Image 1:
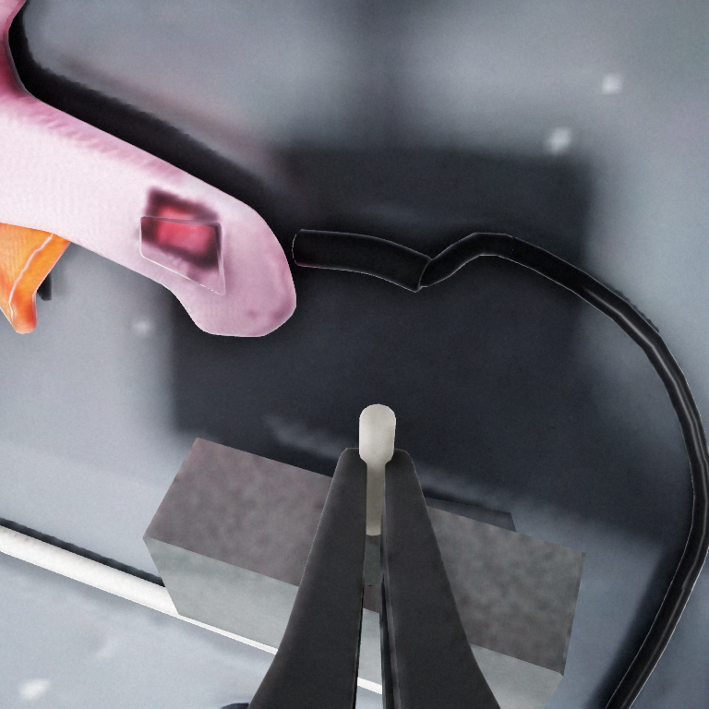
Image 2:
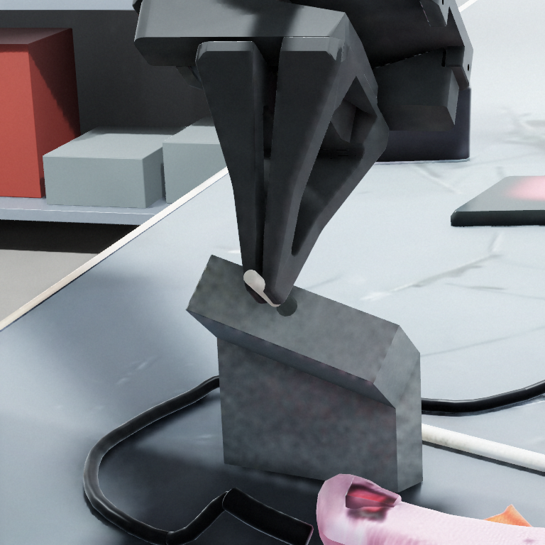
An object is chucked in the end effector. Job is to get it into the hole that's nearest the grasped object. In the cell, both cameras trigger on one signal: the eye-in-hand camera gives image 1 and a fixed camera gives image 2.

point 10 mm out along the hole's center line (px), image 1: (371, 537)
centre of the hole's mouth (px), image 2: (286, 305)
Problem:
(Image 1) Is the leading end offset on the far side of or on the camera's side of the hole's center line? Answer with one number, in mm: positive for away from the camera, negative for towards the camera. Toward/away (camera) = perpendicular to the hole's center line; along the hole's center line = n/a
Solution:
1.6
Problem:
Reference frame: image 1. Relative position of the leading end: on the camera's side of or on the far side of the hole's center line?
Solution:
far side
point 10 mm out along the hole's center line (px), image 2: (278, 297)
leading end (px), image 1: (372, 523)
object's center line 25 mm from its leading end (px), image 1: (377, 430)
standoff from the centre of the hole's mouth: 11.3 mm
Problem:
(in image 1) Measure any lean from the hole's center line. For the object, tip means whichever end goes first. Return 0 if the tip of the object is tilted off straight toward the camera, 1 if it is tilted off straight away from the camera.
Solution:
0
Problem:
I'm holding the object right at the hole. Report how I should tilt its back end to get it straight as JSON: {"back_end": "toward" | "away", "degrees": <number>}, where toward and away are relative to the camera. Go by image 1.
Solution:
{"back_end": "toward", "degrees": 2}
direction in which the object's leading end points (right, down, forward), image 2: [0.29, 0.28, 0.92]
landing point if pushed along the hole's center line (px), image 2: (285, 310)
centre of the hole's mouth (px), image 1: (370, 564)
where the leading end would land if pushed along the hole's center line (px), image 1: (372, 555)
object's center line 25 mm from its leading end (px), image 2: (252, 279)
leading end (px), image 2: (276, 300)
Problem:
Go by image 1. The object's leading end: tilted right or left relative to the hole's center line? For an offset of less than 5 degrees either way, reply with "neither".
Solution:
neither
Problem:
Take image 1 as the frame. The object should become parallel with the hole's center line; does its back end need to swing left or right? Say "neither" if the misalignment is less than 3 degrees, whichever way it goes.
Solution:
neither
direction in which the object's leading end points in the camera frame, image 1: [-0.01, 0.64, 0.77]
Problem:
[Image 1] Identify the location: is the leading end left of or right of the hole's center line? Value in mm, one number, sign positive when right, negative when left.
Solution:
0.2
